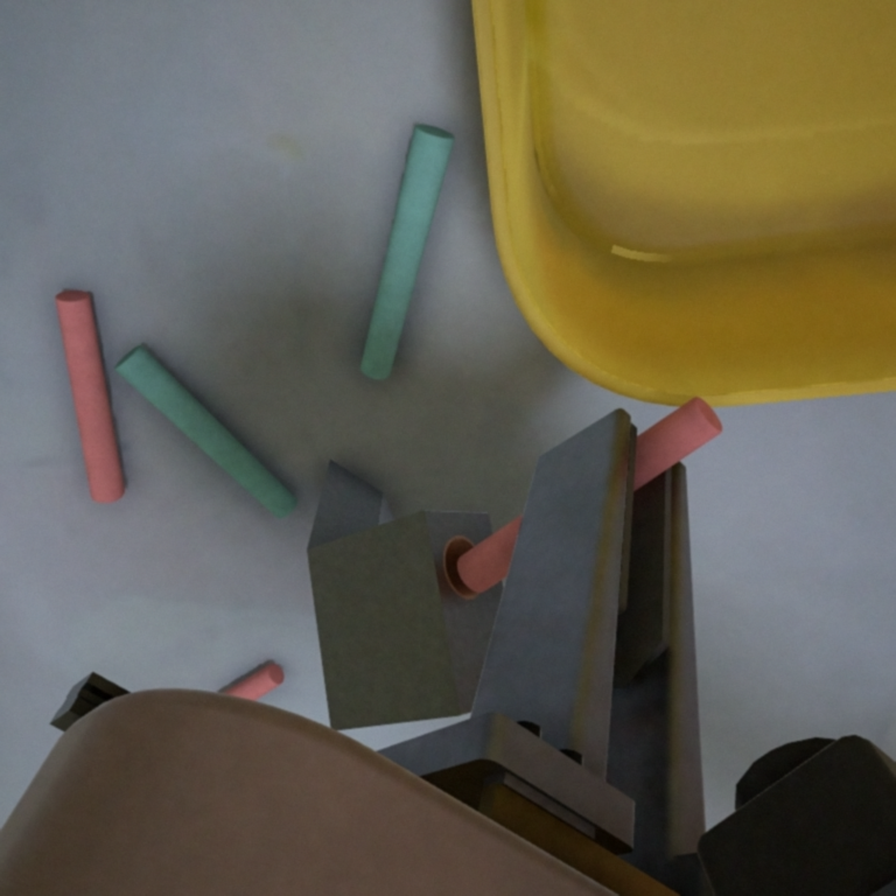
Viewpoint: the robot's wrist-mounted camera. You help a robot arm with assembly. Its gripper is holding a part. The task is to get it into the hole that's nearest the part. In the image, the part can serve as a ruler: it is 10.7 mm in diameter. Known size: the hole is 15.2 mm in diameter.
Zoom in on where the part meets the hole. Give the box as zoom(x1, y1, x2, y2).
zoom(410, 510, 550, 650)
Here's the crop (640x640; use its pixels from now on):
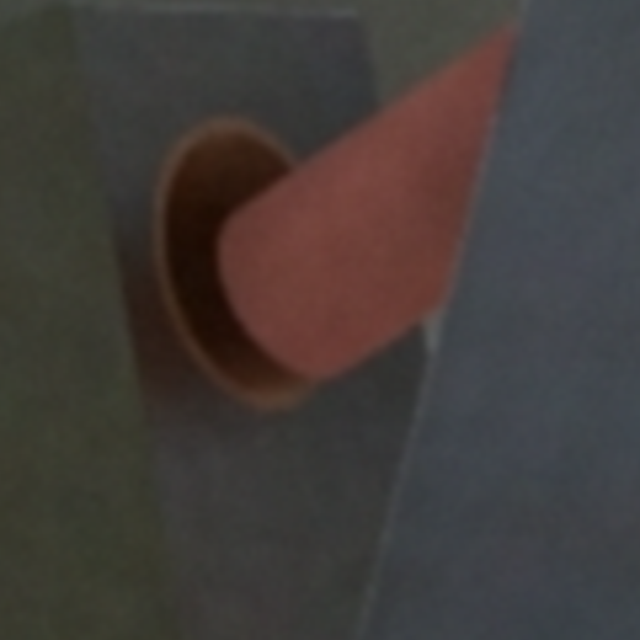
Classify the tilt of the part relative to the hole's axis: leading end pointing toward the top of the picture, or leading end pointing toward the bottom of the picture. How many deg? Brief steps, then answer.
Leading end at (285, 293)
10 mm back along its center line: (408, 210)
If it were straight, that would be at (426, 257)
The difference has a component of 49.5 px toward the top of the picture
At about 18.49 px/mm, that's 49.5 / 18.49 = 2.7 mm
Its rear end leans asin(2.7 / 10) = 16° that way, so its leading end points toward the bottom of the picture
Answer: down, 16°
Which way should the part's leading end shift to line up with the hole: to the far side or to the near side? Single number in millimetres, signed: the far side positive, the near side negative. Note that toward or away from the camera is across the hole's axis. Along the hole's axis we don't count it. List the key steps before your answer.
Leading end at (285, 293), hole at (251, 261)
Gap along the axis ≈ 2.9 mm
Pushed straight in, it lands at (245, 304)
Its miss has a component of 16.7 px to the near side
Scale that way ≈ 10.71 px/mm
Offset = 16.7 / 10.71 = 1.6 mm
Answer: 1.6
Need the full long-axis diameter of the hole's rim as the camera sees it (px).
269 px
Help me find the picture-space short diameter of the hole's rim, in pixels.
162 px
